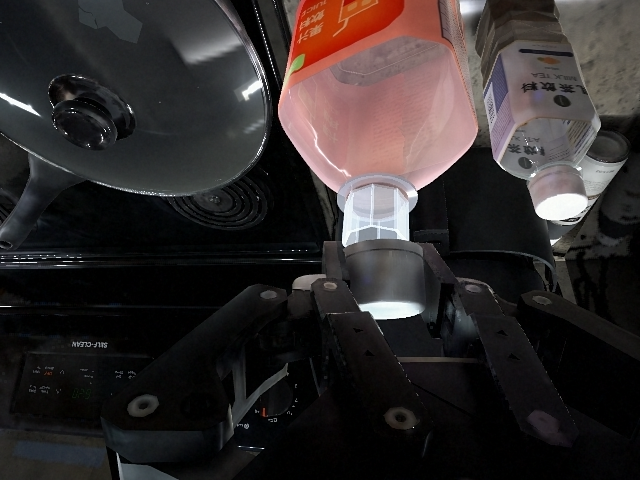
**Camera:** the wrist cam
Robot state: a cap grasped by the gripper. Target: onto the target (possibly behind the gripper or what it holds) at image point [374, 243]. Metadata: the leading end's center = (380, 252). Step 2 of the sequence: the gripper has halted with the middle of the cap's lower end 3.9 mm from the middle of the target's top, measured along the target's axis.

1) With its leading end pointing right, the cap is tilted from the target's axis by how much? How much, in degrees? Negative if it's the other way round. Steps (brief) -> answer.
Leading end at (380, 252)
20 mm back along its center line: (383, 302)
If it were straight, that would be at (379, 299)
The difference has a component of 4.1 px right
At about 2.74 px/mm, that's 4.1 / 2.74 = 1.5 mm
Its rear end leans asin(1.5 / 20) = 4° that way, so its leading end points left
Final answer: -4

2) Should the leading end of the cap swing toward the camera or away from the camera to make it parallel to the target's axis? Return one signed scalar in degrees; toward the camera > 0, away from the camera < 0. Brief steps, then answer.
If it were straight, the cap would be seen about 59° from end-on
It's seen about 69° from end-on
Its rear end leans 69 - 59 = 10° away from the camera, so its leading end points toward the camera
Final answer: -10
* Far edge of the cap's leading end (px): (379, 266)
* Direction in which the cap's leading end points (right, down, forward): [0.00, -0.92, 0.39]
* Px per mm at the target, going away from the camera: 1.3
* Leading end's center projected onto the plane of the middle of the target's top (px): (380, 244)
